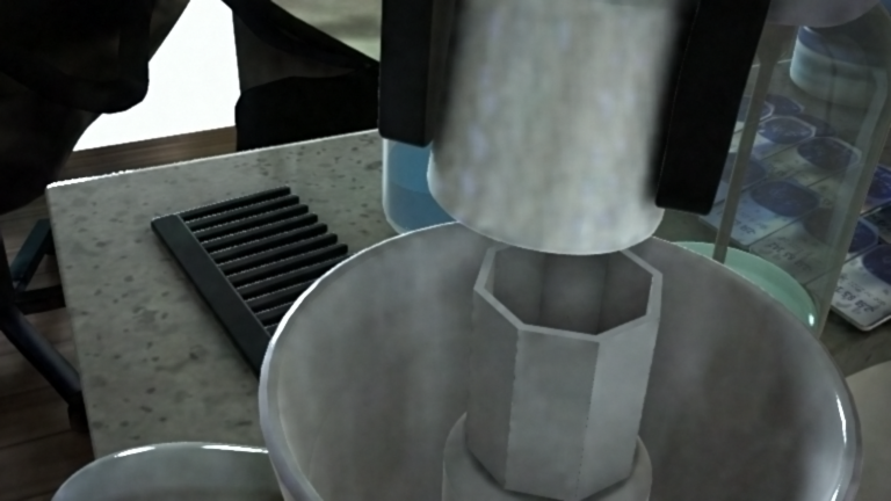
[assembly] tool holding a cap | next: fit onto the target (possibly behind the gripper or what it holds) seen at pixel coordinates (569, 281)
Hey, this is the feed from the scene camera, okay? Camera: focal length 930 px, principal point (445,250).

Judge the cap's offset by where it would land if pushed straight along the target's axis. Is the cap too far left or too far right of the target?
left

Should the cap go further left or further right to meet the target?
right

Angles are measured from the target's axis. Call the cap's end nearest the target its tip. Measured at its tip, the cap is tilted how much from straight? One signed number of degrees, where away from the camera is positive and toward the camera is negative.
-5.8°

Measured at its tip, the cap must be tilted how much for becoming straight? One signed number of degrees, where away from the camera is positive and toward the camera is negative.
+5.8°

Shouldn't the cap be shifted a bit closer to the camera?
Yes

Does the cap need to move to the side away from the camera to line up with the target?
No

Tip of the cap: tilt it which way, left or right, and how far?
5.1° to the right
